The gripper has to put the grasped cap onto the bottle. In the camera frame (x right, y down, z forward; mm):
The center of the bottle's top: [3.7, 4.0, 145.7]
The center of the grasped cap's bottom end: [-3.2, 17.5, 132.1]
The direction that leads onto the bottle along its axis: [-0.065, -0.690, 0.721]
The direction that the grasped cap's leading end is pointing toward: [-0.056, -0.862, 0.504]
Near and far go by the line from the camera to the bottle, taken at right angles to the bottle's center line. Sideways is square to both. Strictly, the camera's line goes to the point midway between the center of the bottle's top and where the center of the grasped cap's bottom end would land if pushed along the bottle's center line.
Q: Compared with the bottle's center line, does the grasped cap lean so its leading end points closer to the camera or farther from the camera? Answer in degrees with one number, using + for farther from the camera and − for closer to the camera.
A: -16
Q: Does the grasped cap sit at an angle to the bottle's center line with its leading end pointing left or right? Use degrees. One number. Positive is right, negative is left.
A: 1
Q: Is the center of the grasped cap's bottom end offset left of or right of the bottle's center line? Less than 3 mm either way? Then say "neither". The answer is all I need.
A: left
